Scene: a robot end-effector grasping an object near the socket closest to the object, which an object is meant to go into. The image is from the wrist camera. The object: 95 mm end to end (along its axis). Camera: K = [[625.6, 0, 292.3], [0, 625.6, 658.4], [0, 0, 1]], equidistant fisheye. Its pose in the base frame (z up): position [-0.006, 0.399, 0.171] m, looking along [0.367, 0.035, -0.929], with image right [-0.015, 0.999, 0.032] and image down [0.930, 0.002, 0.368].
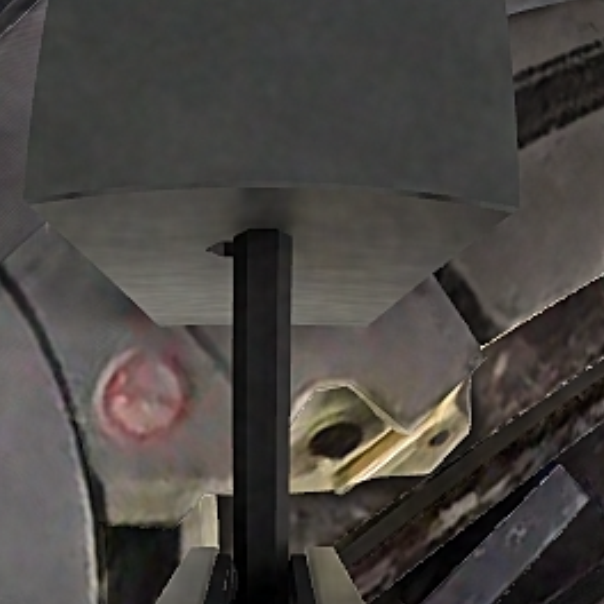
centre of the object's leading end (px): (262, 234)
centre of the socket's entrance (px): (239, 249)
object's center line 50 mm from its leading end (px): (261, 588)

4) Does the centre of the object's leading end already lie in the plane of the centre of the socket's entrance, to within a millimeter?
yes
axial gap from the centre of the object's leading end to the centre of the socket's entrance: 0 mm
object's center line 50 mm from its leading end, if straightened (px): (259, 590)
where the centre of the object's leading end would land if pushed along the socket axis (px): (262, 232)

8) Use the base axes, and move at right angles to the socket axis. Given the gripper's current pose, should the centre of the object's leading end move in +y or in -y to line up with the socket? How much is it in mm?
-y, 4 mm

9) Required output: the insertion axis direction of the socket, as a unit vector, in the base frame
[-1.00, 0.00, 0.00]

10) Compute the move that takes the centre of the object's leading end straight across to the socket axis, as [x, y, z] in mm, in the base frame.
[0.0, -3.6, -8.8]

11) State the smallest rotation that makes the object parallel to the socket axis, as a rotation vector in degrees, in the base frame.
[0, -1, 0]

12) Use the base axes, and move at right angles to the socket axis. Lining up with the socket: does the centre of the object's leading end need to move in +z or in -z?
-z

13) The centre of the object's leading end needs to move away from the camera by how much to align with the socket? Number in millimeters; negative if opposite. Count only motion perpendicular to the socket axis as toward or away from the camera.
9
